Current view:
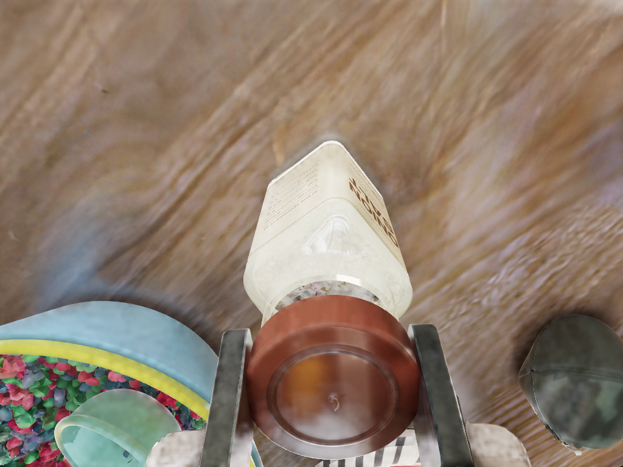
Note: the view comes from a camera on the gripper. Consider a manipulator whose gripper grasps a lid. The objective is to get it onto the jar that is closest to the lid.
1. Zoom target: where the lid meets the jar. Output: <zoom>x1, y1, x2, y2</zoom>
<zoom>200, 210, 440, 450</zoom>
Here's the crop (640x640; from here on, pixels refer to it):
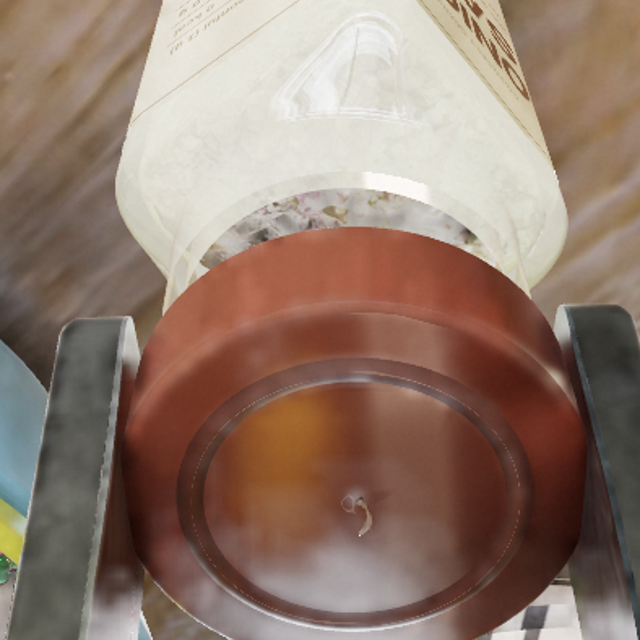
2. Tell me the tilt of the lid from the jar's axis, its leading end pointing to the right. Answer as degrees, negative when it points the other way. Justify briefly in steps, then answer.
Leading end at (351, 411)
10 mm back along its center line: (353, 483)
If it were straight, that would be at (353, 484)
The difference has a component of 0.0 px to the right
At about 10.52 px/mm, that's 0.0 / 10.52 = 0.0 mm
Its rear end leans asin(0.0 / 10) = 0° that way
So: 0
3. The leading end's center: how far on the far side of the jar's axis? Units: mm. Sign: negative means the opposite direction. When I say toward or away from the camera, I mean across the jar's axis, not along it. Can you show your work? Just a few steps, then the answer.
Leading end at (351, 411), jar at (346, 328)
Gap along the axis ≈ 5.4 mm
Pushed straight on, it lands at (349, 376)
Its miss has a component of 47.4 px further from the camera
Scale that way ≈ 7.5 px/mm
Offset = 47.4 / 7.5 = 6.3 mm
So: 6.3
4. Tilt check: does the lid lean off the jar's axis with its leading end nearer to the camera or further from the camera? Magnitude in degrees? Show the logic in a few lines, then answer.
If it were straight, the lid would be seen about 42° from end-on
It's seen about 41° from end-on
Its rear end leans 42 - 41 = 1° nearer to the camera, so its leading end points further from the camera
So: 1° further
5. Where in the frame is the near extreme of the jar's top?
(341, 170)
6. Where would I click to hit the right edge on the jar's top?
(533, 323)
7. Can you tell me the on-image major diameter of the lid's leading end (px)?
435
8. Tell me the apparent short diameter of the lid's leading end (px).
344
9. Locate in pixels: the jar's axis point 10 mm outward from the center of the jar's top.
(349, 394)
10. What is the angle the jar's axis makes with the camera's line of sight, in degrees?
39
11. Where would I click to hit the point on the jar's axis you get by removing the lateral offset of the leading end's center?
(348, 363)
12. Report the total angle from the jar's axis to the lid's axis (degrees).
1
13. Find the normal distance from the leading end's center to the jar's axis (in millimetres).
6.3
